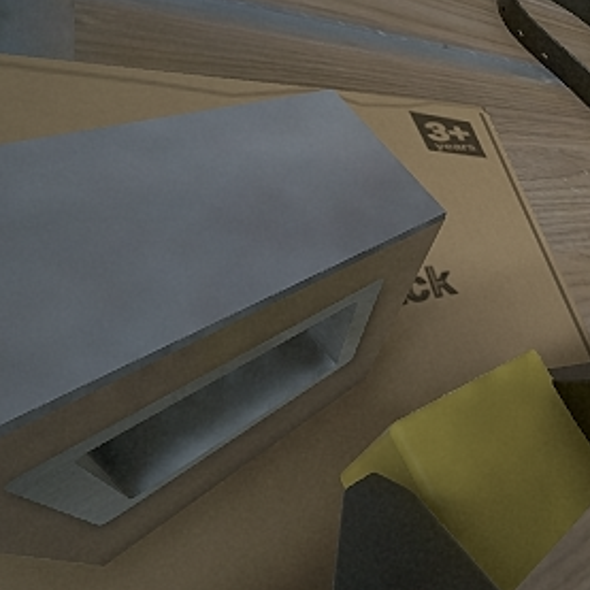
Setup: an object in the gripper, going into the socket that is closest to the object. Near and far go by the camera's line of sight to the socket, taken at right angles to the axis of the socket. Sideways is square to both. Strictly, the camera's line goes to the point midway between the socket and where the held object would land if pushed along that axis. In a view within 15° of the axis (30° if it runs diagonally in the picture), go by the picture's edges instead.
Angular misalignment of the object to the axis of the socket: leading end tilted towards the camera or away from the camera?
away

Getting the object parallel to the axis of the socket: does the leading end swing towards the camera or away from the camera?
towards

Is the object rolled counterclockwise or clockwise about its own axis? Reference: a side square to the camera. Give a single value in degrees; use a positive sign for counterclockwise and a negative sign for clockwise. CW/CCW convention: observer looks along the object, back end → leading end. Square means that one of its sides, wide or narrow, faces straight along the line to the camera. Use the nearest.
-26

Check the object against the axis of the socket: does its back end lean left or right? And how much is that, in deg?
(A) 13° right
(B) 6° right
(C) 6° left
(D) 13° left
D

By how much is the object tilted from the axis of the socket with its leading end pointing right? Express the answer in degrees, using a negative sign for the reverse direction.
+13

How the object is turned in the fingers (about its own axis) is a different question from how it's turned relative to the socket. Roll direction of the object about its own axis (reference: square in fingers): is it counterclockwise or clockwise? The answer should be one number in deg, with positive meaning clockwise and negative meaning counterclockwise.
+8

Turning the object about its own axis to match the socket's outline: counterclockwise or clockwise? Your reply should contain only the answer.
counterclockwise

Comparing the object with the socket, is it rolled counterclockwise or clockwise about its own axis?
clockwise

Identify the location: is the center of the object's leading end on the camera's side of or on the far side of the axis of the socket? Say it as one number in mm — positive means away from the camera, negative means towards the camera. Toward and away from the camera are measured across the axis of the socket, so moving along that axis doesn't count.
+4.0

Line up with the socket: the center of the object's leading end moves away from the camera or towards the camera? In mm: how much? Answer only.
towards, 4.0 mm
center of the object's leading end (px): (440, 407)
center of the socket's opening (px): (247, 397)
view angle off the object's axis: 85°
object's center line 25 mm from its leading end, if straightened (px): (544, 518)
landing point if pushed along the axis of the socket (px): (364, 325)
